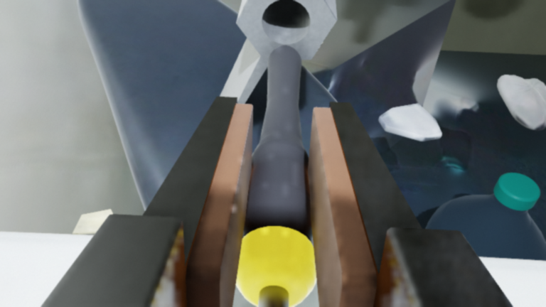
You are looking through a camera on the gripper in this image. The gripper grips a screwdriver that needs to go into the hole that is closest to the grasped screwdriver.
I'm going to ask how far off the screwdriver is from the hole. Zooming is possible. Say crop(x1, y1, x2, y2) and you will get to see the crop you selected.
crop(160, 0, 360, 200)
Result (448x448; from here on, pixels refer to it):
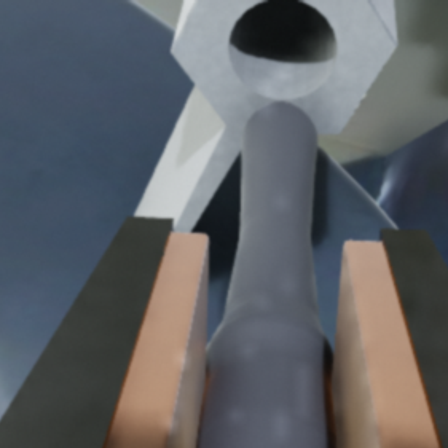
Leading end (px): (280, 123)
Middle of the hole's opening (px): (282, 50)
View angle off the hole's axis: 26.9°
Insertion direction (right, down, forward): [0.06, -0.68, 0.73]
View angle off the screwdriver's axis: 26.3°
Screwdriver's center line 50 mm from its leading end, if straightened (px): (255, 416)
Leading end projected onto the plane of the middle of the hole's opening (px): (281, 116)
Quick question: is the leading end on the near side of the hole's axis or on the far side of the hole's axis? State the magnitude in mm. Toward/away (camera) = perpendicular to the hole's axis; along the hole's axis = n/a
Far side, 8.8 mm
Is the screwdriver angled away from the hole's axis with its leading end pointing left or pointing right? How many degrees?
Left, 1.0°
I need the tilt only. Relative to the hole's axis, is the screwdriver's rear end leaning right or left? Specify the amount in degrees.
Right, 1.0°
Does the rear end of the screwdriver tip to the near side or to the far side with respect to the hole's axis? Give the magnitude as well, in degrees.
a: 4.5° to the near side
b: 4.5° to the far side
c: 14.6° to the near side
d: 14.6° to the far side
a
